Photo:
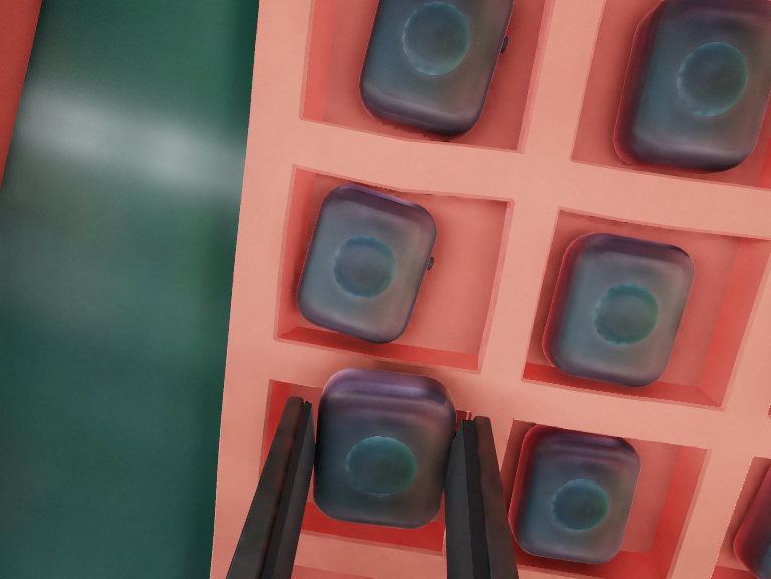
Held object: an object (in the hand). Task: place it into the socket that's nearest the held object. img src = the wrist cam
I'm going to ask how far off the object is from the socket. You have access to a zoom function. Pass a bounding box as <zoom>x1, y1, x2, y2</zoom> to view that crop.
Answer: <zoom>100, 119, 560, 579</zoom>
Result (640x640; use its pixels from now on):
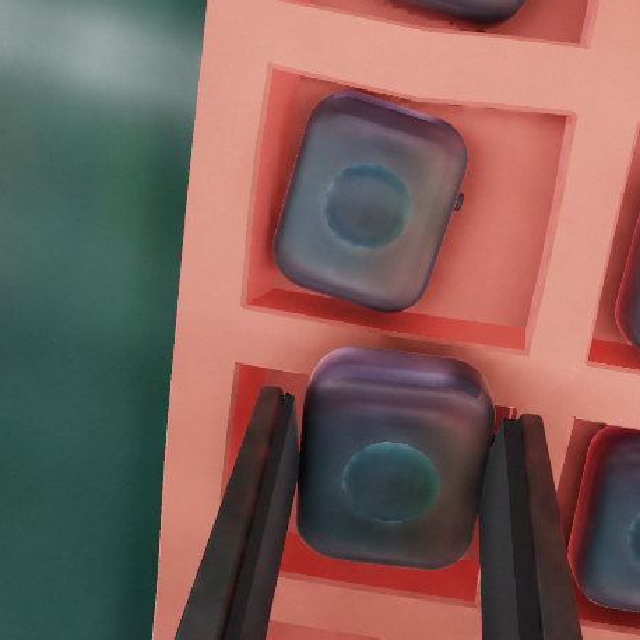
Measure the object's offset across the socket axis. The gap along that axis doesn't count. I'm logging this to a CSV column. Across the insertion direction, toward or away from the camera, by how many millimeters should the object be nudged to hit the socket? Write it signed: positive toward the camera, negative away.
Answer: -19
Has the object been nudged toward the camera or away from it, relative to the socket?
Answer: Toward it
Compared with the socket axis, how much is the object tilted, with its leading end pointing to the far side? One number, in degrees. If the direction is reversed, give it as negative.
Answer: -8
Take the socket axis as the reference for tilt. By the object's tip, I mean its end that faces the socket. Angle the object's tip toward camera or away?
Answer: away
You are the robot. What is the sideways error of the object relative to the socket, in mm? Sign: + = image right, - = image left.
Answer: +6 mm
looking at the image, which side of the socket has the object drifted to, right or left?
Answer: right
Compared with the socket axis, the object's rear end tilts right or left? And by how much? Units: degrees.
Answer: right, 1°
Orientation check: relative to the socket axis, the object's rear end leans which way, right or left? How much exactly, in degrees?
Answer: right, 1°
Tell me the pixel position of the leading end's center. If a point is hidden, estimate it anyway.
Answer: [393, 444]
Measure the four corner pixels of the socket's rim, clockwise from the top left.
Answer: [239, 362], [518, 409], [476, 607], [215, 563]
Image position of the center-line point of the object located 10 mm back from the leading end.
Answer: [391, 475]
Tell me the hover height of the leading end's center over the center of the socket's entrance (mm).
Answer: 11 mm
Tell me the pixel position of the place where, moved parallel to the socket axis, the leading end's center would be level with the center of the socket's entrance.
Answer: [395, 421]
